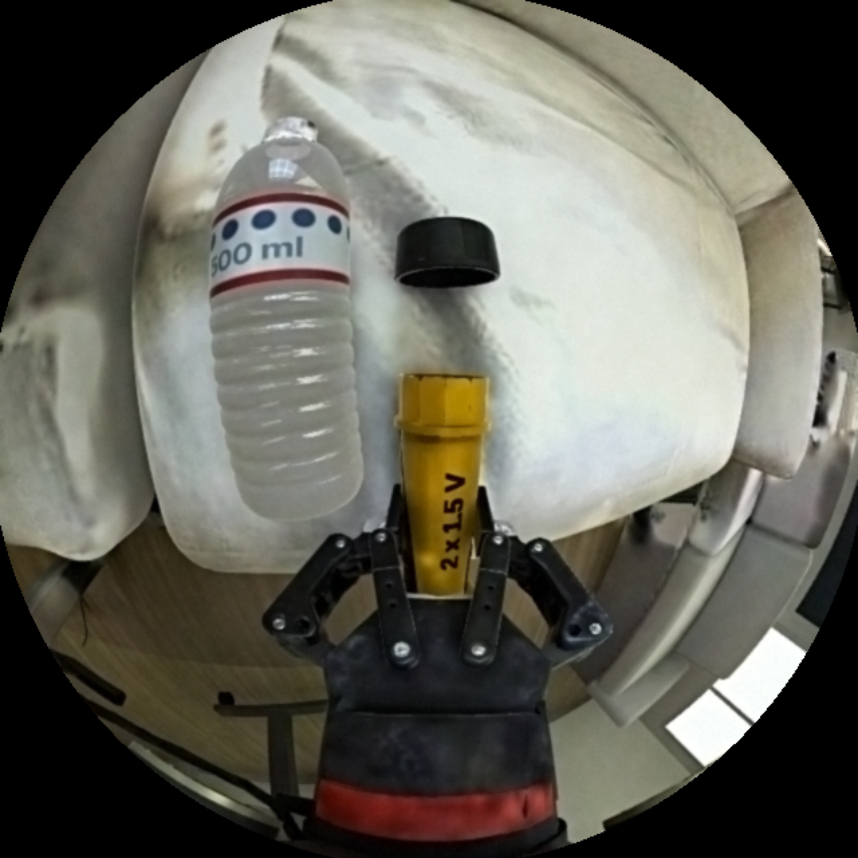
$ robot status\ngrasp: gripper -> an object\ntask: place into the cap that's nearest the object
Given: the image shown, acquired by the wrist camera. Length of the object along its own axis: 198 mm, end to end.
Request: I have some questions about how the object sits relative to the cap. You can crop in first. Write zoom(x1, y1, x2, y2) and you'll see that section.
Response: zoom(140, 160, 670, 690)
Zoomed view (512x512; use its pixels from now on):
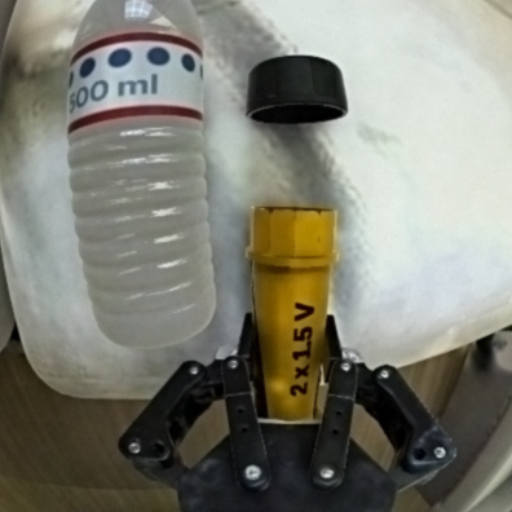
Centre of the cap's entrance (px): [296, 115]
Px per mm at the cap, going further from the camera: 0.4
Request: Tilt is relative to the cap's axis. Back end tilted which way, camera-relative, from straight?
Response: Toward the camera.
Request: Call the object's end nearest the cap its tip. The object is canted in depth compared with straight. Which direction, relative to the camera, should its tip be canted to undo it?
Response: Toward the camera
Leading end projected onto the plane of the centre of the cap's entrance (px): [290, 117]
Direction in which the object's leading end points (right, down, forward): [0.03, -0.98, -0.21]
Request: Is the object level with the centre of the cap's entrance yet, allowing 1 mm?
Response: No
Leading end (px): [294, 208]
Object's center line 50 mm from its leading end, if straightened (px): [296, 296]
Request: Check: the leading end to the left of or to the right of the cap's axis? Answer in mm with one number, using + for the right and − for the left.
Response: -4
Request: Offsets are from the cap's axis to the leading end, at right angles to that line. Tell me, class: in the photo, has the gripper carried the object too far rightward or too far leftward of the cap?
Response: It has carried it too far leftward.
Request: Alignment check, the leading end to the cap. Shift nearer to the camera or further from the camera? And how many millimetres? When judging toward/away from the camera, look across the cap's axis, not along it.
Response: Can't tell exactly from this view: probably between 9 mm nearer and 5 mm further. I'd look again from closer, or from another side.
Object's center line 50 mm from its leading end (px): [290, 298]
